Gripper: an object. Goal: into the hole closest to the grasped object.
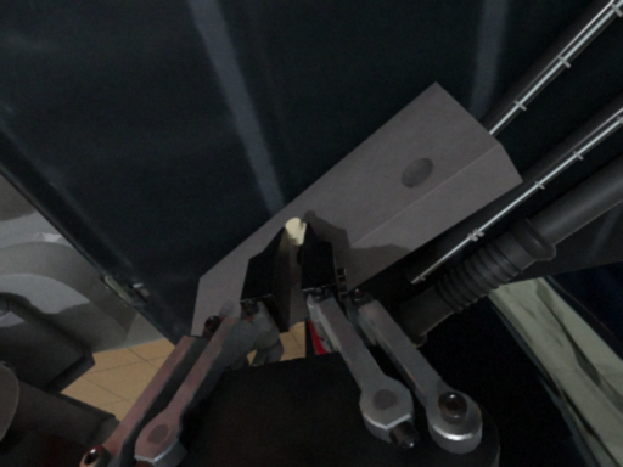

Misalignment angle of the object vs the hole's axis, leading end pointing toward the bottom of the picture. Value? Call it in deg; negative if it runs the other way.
21

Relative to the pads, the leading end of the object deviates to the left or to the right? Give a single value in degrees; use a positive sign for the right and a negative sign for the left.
7

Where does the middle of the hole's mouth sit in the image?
(307, 252)

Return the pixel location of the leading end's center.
(300, 237)

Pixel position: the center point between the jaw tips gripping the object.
(298, 227)

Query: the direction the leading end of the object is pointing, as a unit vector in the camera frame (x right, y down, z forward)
[0.36, 0.71, 0.61]

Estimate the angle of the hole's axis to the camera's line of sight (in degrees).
55

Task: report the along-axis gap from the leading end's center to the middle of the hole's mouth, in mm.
9.8

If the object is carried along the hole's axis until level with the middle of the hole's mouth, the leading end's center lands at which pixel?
(313, 246)

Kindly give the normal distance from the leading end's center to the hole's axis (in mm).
4.8
